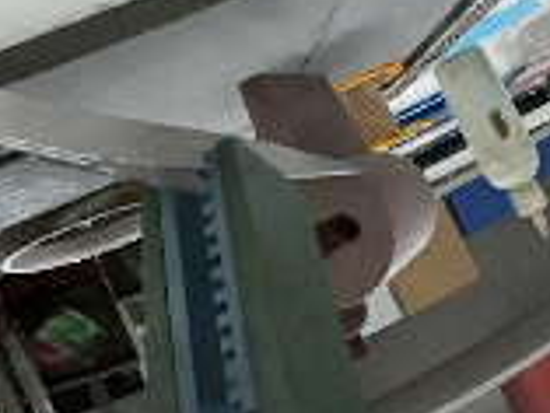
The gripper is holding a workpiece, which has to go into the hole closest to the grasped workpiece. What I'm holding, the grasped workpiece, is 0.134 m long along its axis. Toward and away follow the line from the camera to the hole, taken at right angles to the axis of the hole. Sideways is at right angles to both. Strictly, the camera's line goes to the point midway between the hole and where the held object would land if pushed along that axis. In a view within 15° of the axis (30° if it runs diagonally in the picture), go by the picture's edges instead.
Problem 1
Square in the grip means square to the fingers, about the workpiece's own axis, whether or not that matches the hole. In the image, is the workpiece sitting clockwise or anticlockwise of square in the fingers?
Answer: anticlockwise
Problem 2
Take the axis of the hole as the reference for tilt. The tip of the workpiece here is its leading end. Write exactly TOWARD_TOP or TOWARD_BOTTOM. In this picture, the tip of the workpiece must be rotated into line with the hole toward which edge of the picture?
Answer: TOWARD_TOP
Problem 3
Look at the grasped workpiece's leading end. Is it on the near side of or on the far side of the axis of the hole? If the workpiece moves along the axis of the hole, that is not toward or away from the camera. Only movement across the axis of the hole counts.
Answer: near side
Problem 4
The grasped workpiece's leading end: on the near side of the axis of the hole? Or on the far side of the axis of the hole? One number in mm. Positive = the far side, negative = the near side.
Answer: -11.2
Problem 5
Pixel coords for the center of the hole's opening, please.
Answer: x=323, y=240
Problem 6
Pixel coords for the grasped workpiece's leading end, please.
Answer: x=335, y=188
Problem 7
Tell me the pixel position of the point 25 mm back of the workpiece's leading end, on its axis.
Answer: x=300, y=182
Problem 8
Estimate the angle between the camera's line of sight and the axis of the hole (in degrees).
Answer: 23 degrees
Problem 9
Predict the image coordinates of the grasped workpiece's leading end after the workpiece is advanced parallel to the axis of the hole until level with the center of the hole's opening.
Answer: x=340, y=186
